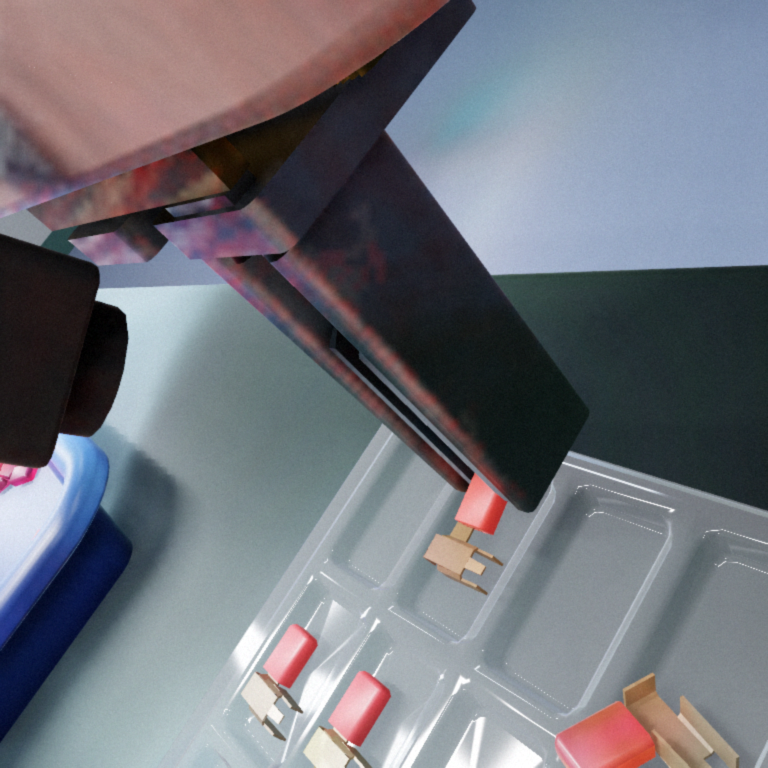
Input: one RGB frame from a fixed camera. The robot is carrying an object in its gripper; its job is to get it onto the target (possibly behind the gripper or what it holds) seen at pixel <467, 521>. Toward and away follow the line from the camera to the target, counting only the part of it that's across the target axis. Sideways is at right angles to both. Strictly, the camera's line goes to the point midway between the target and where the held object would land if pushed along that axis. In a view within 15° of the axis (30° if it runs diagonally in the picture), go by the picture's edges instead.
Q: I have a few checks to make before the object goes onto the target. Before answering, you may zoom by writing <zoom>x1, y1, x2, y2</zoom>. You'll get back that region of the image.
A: <zoom>390, 390, 600, 600</zoom>
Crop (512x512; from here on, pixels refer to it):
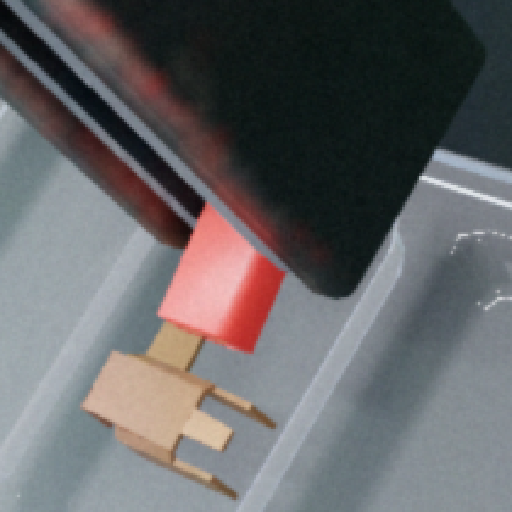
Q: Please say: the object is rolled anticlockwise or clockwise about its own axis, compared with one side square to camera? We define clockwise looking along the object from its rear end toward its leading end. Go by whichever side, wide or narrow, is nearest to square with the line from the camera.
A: Anticlockwise
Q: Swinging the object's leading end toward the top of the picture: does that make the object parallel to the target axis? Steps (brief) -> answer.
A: Leading end at (250, 278)
10 mm back along its center line: (166, 228)
If it were straight, that would be at (175, 213)
The difference has a component of 17.1 px toward the bottom of the picture
At about 13.77 px/mm, that's 17.1 / 13.77 = 1.2 mm
Its rear end leans asin(1.2 / 10) = 7° that way, so its leading end points toward the top of the picture
Final answer: No
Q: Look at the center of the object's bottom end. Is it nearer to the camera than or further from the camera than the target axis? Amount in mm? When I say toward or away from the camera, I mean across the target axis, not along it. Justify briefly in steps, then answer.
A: Leading end at (250, 278), target at (188, 321)
Gap along the axis ≈ 5.1 mm
Pushed straight on, it lands at (286, 309)
Its miss has a component of 69.1 px nearer to the camera
Scale that way ≈ 9.21 px/mm
Offset = 69.1 / 9.21 = 7.5 mm
Final answer: Nearer, 7.5 mm
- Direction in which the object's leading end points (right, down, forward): [0.69, 0.45, 0.56]
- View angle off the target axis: 46°
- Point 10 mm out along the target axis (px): (115, 261)
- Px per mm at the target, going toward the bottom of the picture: 12.5
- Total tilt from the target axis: 7°
